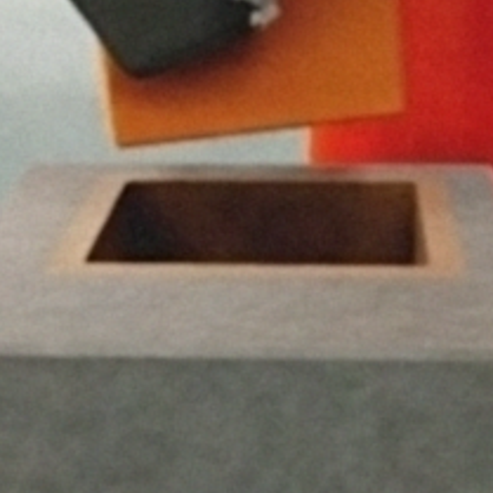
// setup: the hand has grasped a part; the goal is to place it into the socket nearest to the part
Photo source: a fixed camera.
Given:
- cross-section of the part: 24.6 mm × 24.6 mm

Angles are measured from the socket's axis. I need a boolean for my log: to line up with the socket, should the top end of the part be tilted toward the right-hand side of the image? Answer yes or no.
yes
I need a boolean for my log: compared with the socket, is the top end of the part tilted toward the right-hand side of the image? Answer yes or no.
no
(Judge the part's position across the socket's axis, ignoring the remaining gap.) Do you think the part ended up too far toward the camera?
No
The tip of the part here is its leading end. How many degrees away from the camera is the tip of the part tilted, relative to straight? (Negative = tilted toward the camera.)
-2°
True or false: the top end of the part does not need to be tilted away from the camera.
True
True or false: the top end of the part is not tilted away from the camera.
False
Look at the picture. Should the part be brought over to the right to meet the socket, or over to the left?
right
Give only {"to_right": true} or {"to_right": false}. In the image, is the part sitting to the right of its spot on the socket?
{"to_right": false}
